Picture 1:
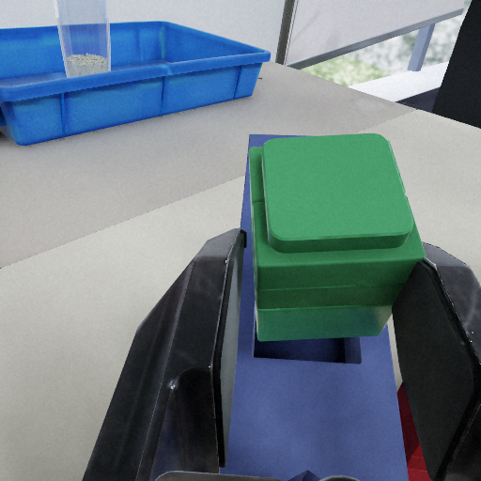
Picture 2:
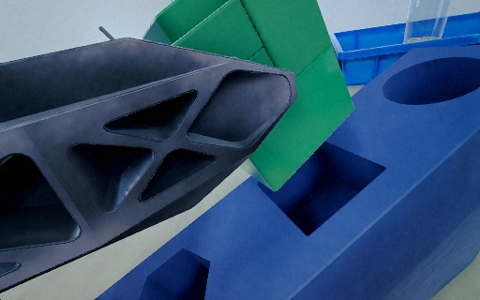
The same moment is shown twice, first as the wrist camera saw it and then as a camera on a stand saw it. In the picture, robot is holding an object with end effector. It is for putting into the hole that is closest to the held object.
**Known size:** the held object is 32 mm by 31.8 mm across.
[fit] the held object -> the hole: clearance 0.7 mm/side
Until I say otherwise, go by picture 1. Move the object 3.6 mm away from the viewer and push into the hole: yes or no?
No. Tilt the object's tail end 4 deg away from the viewer, pivoting on its leading end. Roll it 6 deg clockwise, as seen from its tail end. Then make that move, and slide it straight in.
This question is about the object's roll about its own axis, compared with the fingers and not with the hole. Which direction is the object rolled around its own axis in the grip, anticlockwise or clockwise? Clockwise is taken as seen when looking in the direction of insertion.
anticlockwise
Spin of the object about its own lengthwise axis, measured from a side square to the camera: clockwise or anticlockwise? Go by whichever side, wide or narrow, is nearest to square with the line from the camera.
anticlockwise
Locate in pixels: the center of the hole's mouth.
[305, 311]
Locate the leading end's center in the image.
[311, 284]
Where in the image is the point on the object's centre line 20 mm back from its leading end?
[319, 245]
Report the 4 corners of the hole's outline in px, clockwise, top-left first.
[257, 266], [353, 271], [362, 364], [251, 357]
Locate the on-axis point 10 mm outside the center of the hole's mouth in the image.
[308, 296]
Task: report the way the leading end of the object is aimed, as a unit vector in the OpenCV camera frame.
[0.04, 0.55, 0.83]
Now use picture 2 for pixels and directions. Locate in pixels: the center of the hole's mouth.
[312, 177]
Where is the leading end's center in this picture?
[279, 135]
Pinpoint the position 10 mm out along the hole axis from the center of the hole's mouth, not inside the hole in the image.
[303, 158]
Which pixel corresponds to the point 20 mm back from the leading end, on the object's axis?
[247, 82]
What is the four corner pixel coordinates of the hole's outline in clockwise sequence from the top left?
[256, 184], [315, 137], [387, 167], [307, 237]
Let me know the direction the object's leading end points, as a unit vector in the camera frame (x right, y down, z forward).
[0.53, 0.69, 0.50]
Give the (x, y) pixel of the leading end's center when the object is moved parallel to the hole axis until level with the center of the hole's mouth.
[304, 182]
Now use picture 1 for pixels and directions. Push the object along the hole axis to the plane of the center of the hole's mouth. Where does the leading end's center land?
[304, 321]
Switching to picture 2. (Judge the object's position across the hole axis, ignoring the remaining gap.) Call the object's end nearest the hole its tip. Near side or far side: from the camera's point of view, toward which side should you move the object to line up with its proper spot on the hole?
Far side
